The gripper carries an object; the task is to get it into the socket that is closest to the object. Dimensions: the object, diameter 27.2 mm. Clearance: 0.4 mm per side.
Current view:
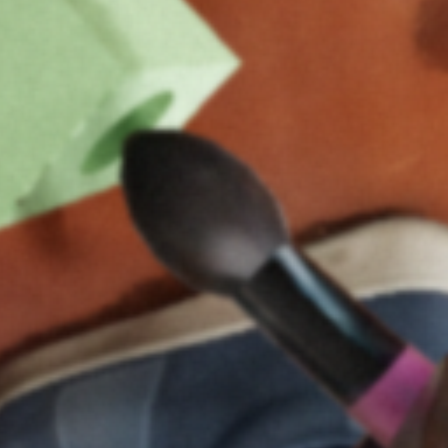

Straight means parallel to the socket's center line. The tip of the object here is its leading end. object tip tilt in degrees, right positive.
-2
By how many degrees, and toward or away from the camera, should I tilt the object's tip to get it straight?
8 degrees, toward the camera.
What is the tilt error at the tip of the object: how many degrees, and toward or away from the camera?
8° away from the camera
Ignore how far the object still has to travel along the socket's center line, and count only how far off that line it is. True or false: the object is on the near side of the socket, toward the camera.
True
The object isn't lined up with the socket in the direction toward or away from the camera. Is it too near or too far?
Too near
